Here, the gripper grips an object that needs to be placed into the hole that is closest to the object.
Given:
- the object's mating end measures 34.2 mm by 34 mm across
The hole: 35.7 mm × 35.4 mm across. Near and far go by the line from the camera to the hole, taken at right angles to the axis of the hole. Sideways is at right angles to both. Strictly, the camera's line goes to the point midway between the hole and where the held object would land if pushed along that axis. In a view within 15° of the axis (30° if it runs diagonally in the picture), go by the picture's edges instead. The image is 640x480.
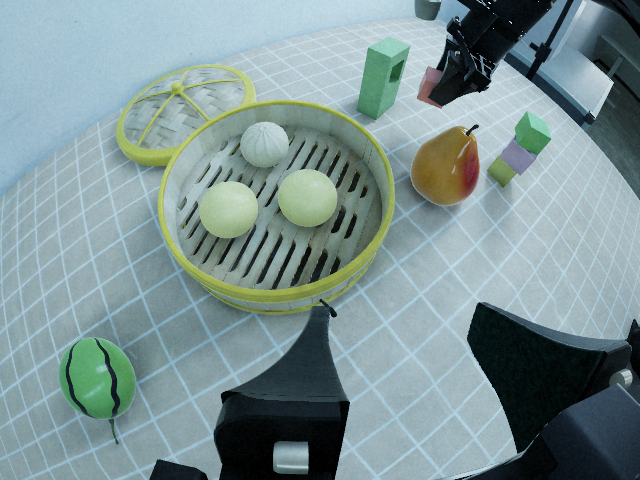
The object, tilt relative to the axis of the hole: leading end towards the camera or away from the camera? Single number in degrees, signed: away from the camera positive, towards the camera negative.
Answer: -18
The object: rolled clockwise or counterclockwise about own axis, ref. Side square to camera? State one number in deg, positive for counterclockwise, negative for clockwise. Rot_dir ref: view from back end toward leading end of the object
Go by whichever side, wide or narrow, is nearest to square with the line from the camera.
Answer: 34
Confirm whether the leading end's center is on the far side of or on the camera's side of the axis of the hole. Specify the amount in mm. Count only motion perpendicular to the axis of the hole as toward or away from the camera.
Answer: Can't tell exactly from this view: somewhere between 22.0 mm to the camera's side and 3.0 mm to the camera's side. A closer look or another angle would help.
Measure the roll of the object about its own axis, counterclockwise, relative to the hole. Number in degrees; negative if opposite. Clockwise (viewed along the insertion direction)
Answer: 4
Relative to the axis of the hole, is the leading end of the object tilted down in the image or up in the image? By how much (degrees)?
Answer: Down, 6°
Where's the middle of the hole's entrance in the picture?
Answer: (395, 73)
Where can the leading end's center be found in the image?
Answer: (422, 82)
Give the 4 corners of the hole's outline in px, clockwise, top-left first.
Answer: (392, 67), (404, 58), (398, 79), (386, 89)
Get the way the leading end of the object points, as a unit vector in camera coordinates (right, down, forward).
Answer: [-0.94, -0.34, 0.04]
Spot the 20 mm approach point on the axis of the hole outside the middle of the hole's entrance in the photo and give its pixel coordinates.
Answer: (409, 80)
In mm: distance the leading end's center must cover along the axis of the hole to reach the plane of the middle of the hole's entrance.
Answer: 37.7 mm
